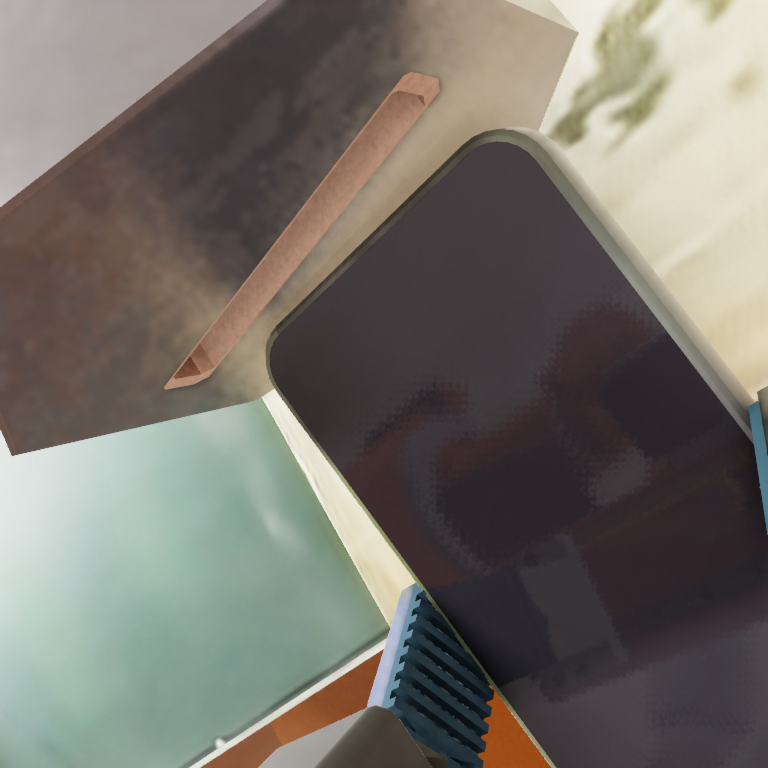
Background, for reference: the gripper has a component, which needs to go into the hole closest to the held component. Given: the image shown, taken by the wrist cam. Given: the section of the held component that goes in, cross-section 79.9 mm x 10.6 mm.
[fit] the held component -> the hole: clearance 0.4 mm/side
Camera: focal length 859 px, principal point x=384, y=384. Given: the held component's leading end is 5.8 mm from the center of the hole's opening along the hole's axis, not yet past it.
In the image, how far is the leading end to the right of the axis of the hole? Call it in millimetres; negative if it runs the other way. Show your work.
Leading end at x=370, y=240, hole at x=288, y=253
Gap along the axis ≈ 5.8 mm
Pushed straight in, it lands at x=354, y=218
Its miss has a component of 74.2 px right
Scale that way ≈ 5.04 px/mm
Offset = 74.2 / 5.04 = 14.7 mm
=> 14.7
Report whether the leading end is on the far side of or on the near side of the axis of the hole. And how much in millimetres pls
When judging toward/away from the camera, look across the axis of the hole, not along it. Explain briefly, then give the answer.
Leading end at x=370, y=240, hole at x=288, y=253
Gap along the axis ≈ 5.8 mm
Pushed straight in, it lands at x=354, y=218
Its miss has a component of 10.9 px to the far side
Scale that way ≈ 2.21 px/mm
Offset = 10.9 / 2.21 = 4.9 mm
=> 4.9 mm to the far side
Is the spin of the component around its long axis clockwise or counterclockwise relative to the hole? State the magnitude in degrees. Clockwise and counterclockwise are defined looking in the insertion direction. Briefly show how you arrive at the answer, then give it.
Across its leading end, its midline runs from x=273, y=334 to x=493, y=122
Matched to the hole, that would run from x=271, y=335 to x=494, y=122
So it's rolled about 1° counterclockwise
=> 1° counterclockwise
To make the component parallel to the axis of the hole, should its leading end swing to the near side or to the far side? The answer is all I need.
far side
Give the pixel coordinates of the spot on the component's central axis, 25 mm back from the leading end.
x=445, y=341
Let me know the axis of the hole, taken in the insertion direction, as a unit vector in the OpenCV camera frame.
[-0.55, -0.79, 0.26]
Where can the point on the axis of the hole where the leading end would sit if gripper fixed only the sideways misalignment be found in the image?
x=303, y=275
